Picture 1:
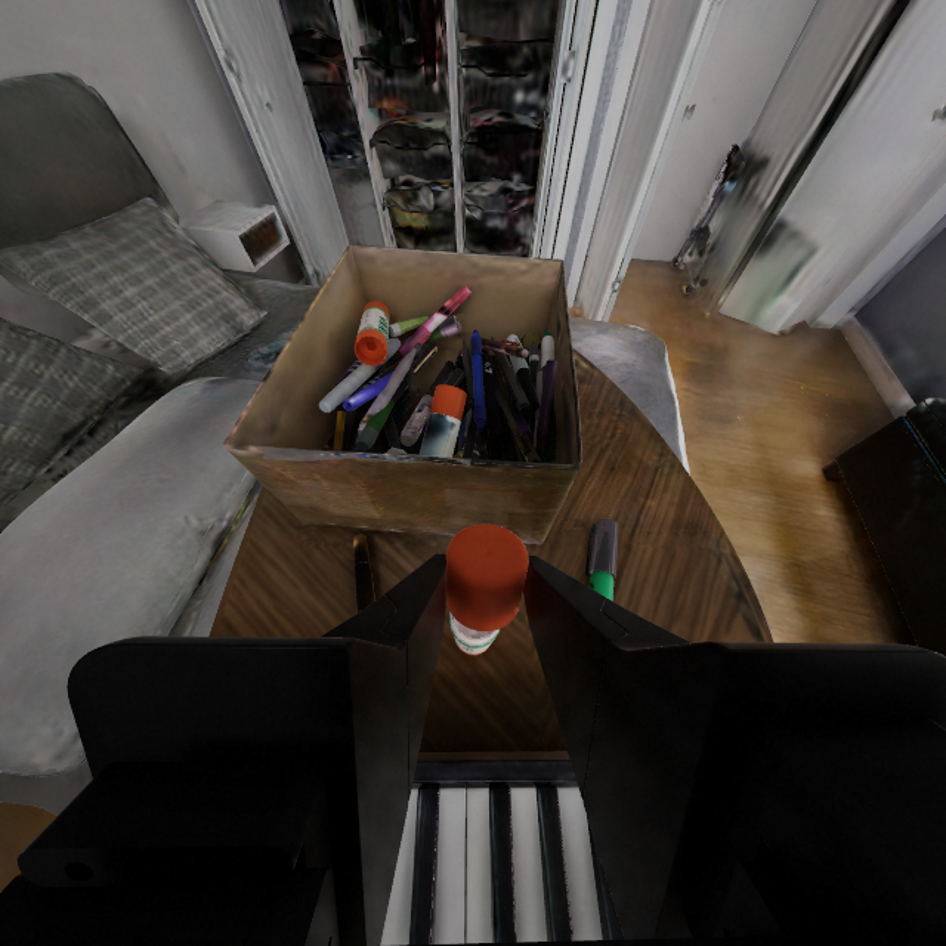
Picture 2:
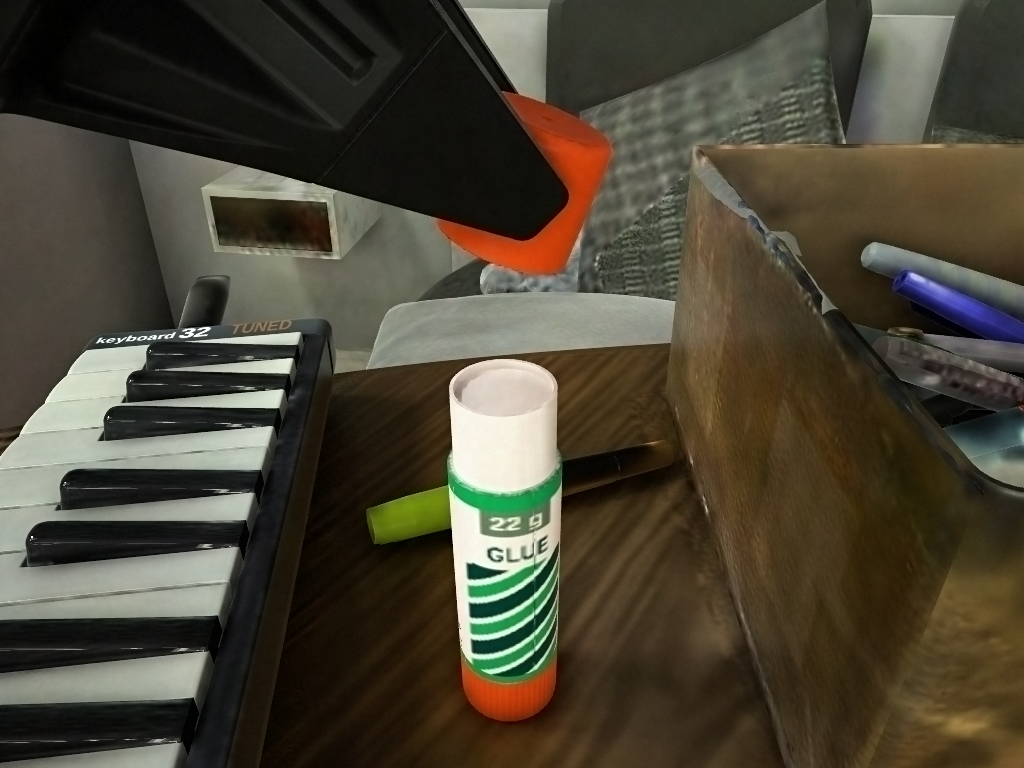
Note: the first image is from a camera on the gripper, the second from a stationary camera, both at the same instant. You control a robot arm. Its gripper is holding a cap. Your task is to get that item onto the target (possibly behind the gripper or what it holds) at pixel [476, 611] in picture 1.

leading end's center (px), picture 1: [483, 595]
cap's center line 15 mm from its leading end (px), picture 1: [486, 568]
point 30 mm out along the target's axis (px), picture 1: [477, 597]
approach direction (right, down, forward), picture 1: [-0.01, 0.53, 0.85]
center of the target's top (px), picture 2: [503, 386]
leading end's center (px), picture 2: [501, 239]
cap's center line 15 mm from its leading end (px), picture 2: [530, 163]
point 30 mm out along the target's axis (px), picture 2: [500, 252]
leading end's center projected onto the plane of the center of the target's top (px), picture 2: [504, 390]
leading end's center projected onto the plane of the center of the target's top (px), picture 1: [480, 610]

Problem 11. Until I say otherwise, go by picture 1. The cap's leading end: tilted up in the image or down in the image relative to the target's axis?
down

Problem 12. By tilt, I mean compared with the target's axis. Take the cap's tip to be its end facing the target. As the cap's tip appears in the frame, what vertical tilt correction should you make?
Tip tilted up

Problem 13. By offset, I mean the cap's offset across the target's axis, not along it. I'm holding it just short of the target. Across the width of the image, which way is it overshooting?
To the right.

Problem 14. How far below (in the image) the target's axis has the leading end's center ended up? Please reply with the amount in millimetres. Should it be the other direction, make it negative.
0

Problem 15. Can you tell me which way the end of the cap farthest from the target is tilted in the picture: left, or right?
Right

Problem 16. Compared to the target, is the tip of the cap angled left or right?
Left.
